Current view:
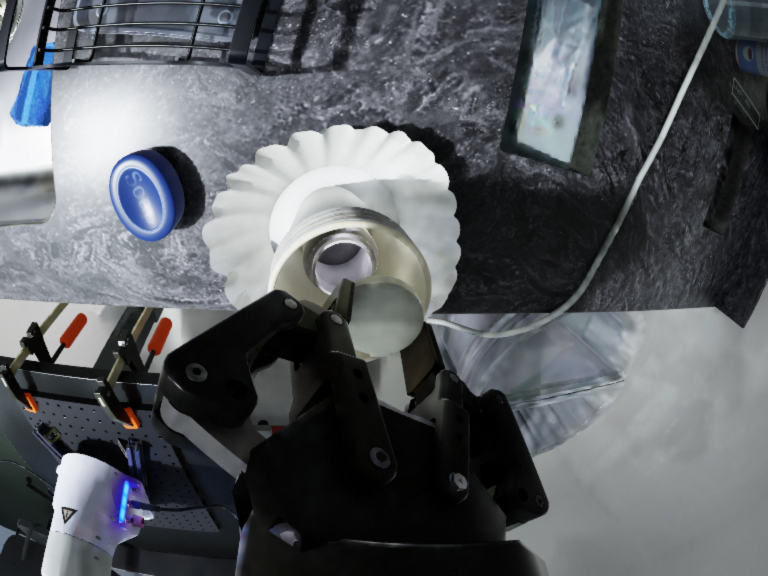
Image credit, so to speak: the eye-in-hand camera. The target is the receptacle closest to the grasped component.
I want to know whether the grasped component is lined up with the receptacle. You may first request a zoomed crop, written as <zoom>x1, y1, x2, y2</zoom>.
<zoom>250, 150, 550, 450</zoom>
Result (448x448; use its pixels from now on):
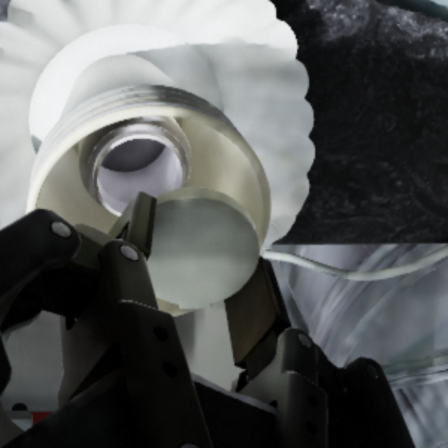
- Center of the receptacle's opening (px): (152, 226)
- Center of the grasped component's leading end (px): (193, 243)
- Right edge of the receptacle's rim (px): (262, 189)
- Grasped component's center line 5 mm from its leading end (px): (193, 251)
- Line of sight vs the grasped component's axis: 34 degrees
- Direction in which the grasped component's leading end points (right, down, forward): [-0.02, -0.50, 0.87]
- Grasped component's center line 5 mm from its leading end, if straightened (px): (196, 251)
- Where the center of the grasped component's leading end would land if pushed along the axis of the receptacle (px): (189, 232)
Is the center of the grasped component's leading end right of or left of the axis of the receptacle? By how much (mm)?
11.3 mm right
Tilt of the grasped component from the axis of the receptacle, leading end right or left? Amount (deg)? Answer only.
12 degrees right
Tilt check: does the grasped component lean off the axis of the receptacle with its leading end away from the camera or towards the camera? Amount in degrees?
4 degrees away
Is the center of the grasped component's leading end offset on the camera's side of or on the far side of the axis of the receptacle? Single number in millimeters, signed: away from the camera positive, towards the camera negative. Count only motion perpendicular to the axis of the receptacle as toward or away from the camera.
+7.2
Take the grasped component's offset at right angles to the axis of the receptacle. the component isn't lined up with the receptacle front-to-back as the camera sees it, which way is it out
back, away from the camera
